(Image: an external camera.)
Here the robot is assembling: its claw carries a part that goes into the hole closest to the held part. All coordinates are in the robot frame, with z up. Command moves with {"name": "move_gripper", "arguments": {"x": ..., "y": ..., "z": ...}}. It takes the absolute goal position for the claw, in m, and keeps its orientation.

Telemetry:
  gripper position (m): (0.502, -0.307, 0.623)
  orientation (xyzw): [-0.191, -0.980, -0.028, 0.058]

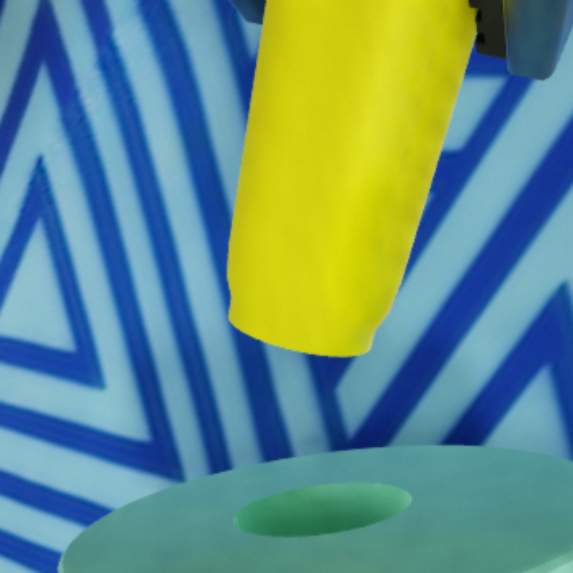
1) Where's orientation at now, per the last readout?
[-0.191, -0.980, -0.028, 0.058]
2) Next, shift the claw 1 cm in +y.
{"name": "move_gripper", "arguments": {"x": 0.502, "y": -0.297, "z": 0.623}}
